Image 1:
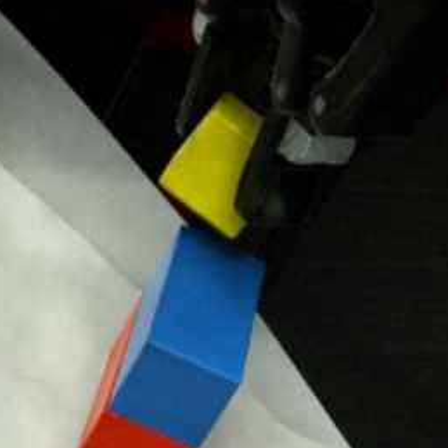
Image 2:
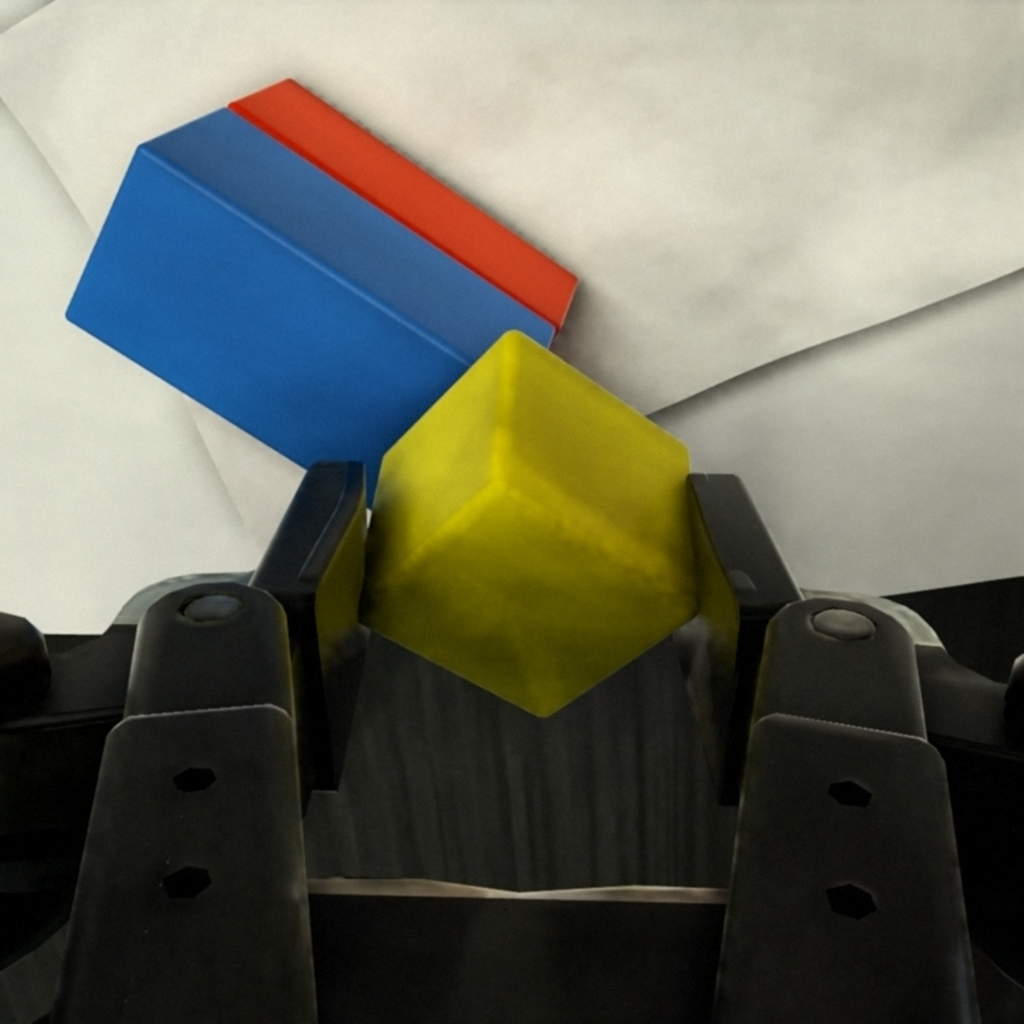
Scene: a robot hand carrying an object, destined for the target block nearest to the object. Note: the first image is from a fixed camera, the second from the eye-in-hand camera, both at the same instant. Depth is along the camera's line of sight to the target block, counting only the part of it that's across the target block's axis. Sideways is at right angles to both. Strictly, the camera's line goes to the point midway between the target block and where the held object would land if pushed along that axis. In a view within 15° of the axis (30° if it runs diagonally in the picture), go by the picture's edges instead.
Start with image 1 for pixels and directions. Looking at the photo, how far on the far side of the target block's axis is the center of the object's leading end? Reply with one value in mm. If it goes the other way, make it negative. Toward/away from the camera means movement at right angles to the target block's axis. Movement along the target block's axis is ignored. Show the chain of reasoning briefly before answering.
Image 1: leading end at (201, 199), target block at (210, 298)
Image 2: leading end at (534, 449), target block at (290, 359)
Let g be the gap along the axis, d the offset away from image 1's camera, and s the offset to the right in image 1
s ≈ -16.9 mm
In image 1 it looks 23.7 mm out along the axis: 0.81 g + 0.58 d + 0.01 s = 23.7
In image 2 it looks 29.6 mm across the axis (right is positive): 1.0 d + 0.05 s = 29.6
Solving: g = 7.7 mm, d = 30.4 mm
Answer: 30.4
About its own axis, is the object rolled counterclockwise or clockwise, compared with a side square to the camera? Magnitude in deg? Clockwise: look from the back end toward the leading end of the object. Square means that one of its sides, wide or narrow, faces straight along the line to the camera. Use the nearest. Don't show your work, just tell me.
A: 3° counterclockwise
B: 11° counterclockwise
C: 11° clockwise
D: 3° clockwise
A
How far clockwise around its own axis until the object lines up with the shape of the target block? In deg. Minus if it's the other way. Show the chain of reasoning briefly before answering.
Across its leading end, its midline runs from (163, 171) to (237, 228)
Matched to the target block, that would run from (163, 172) to (238, 226)
So it's rolled about 8° clockwise
Answer: -8
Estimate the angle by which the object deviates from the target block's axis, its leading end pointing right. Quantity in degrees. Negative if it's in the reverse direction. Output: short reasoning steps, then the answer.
Leading end at (201, 199)
20 mm back along its center line: (241, 148)
If it were straight, that would be at (229, 148)
The difference has a component of 10.3 px right
At about 3.45 px/mm, that's 10.3 / 3.45 = 3.0 mm
Its back end leans asin(3.0 / 20) = 9° that way, so its leading end points left
Answer: -9
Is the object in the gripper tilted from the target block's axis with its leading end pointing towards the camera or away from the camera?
towards
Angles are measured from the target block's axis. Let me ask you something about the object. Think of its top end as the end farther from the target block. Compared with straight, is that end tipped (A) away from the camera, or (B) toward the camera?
A
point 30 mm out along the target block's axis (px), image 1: (256, 221)
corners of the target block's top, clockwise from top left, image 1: (182, 221), (267, 261), (242, 384), (146, 340)
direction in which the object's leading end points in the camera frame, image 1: [-0.62, 0.72, 0.30]
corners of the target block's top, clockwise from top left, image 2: (136, 139), (531, 400), (424, 549), (58, 319)
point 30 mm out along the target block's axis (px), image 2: (201, 455)
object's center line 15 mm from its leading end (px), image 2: (528, 534)
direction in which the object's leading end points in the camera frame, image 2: [0.06, -0.70, 0.71]
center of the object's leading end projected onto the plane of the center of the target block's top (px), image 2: (543, 425)
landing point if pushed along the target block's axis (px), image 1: (190, 218)
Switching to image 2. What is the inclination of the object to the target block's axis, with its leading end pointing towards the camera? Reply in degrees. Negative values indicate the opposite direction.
11
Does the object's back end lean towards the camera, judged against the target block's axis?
no
